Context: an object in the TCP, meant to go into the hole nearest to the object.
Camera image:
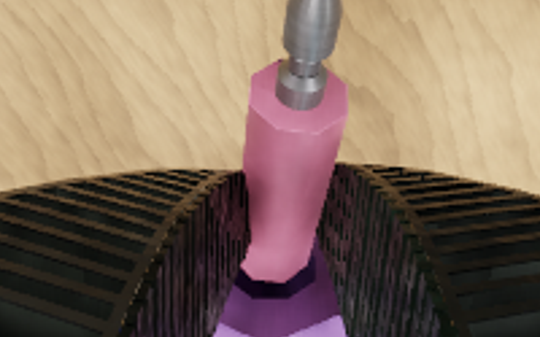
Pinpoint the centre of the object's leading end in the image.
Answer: (270, 248)

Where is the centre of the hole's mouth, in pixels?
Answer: (272, 268)

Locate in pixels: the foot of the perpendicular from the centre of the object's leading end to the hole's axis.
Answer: (271, 249)

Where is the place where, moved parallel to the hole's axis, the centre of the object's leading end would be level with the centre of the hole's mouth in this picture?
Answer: (271, 267)

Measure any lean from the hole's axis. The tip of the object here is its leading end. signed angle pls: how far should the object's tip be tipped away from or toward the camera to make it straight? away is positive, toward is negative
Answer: -21.8°

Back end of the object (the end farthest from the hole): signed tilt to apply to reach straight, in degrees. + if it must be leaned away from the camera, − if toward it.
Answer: 21.8°

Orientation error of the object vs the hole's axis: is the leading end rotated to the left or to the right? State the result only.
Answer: left

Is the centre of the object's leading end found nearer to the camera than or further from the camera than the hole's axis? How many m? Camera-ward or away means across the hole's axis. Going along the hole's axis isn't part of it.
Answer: further, 0.0003 m
